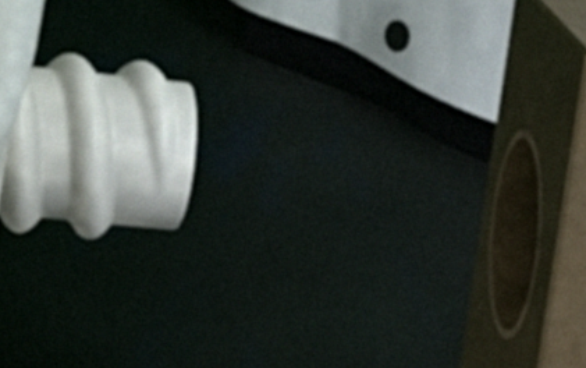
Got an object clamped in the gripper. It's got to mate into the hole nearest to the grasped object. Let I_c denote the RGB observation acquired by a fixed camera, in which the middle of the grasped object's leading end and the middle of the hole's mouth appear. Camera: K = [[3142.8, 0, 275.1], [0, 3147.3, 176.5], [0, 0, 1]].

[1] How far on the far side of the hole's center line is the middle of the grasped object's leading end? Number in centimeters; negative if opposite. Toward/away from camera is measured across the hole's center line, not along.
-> -0.45

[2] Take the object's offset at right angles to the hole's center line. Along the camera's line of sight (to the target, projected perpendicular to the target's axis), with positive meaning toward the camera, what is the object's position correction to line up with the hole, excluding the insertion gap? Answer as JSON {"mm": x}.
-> {"mm": -4.5}
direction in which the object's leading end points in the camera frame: [0.97, 0.09, 0.21]
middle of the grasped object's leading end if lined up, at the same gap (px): [173, 205]
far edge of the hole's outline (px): [492, 231]
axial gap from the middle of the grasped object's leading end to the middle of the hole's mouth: 4.77 cm
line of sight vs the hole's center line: 76.4 deg
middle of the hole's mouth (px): [514, 234]
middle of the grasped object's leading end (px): [181, 156]
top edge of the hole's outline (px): [522, 137]

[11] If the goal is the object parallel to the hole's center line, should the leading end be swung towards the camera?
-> yes

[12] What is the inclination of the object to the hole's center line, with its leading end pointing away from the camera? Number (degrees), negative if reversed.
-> +2.9
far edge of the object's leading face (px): [168, 155]
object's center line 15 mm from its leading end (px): [71, 145]

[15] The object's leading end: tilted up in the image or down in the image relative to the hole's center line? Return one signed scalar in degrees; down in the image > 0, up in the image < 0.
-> +0.7
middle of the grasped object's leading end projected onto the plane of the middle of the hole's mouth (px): [526, 185]
